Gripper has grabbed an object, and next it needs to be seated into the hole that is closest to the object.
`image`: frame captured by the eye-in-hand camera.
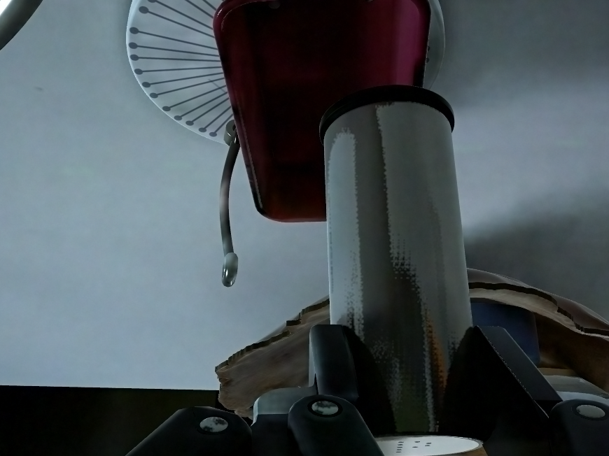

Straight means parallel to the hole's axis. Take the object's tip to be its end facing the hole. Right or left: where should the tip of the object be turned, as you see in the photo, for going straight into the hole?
right

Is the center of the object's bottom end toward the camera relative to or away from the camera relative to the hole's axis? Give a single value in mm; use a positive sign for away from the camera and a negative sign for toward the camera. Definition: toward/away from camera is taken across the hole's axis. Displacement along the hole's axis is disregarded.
-11.3

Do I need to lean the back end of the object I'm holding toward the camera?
Yes.
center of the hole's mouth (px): (327, 130)
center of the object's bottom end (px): (385, 123)
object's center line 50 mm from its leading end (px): (398, 307)
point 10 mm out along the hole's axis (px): (326, 160)
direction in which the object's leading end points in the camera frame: [0.01, -0.93, 0.37]
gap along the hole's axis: 6.9 mm
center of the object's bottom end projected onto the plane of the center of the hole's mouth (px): (384, 101)
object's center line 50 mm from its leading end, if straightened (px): (392, 301)
